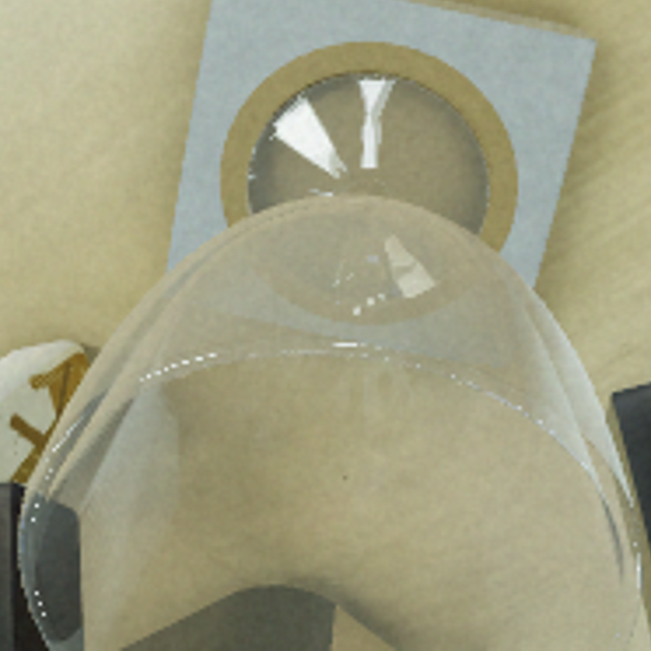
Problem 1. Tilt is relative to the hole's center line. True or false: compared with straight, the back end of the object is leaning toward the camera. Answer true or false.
true

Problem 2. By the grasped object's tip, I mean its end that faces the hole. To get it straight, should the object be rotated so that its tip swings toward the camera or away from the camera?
Toward the camera
